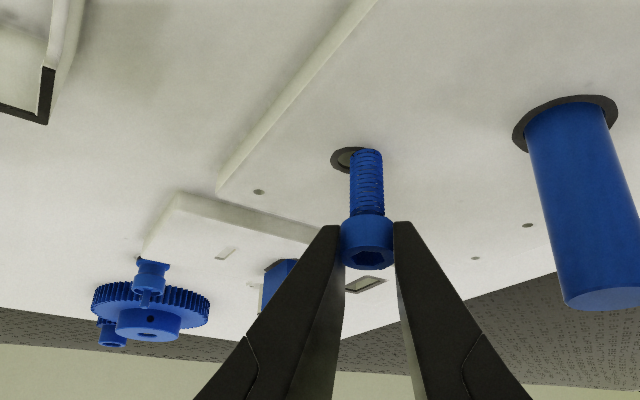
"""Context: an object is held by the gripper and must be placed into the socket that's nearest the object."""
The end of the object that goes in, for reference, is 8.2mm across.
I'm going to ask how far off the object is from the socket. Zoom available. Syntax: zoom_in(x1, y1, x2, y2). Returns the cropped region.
zoom_in(270, 70, 470, 270)
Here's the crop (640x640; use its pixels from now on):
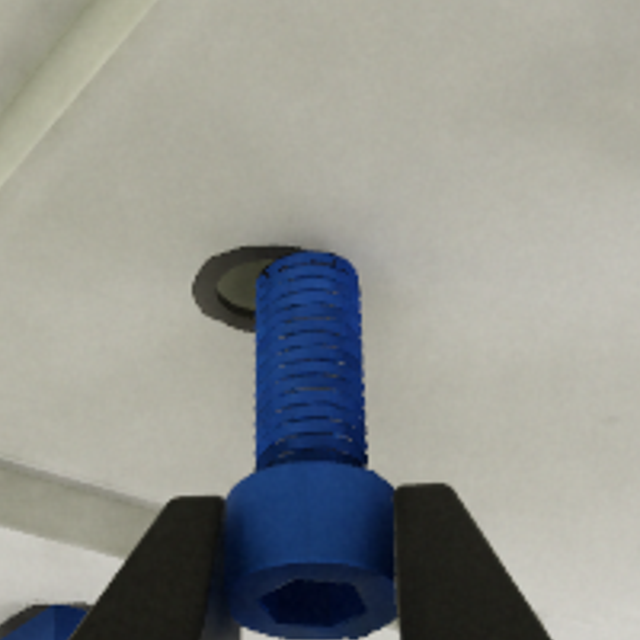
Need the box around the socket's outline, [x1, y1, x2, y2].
[215, 259, 324, 320]
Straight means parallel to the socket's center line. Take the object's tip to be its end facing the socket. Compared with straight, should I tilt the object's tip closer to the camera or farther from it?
Closer to the camera.
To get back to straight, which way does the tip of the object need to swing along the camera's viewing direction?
Toward the camera
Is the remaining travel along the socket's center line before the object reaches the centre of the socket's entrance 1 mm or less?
Yes
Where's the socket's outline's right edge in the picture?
[325, 289]
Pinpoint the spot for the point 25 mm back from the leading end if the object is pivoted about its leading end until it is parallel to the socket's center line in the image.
[315, 573]
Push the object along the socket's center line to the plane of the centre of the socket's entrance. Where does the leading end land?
[307, 276]
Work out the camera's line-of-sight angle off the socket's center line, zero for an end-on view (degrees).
56°
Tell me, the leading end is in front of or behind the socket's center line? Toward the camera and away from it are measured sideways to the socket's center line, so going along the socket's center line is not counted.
In front
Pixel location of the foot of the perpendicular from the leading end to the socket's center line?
[270, 298]
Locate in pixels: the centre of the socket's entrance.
[270, 291]
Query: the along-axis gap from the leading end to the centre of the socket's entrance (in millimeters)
0.7 mm
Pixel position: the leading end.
[307, 283]
